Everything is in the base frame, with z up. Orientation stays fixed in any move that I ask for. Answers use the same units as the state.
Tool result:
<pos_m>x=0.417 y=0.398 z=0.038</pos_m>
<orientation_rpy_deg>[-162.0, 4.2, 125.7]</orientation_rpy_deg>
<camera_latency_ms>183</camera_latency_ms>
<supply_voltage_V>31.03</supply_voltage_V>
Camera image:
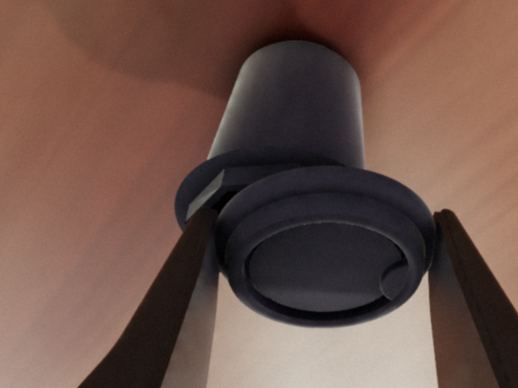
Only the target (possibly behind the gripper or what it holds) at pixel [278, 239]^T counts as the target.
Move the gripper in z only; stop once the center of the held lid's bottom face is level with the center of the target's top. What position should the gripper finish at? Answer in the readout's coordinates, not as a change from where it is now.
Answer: x=0.417 y=0.398 z=0.036
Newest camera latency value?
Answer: 183 ms
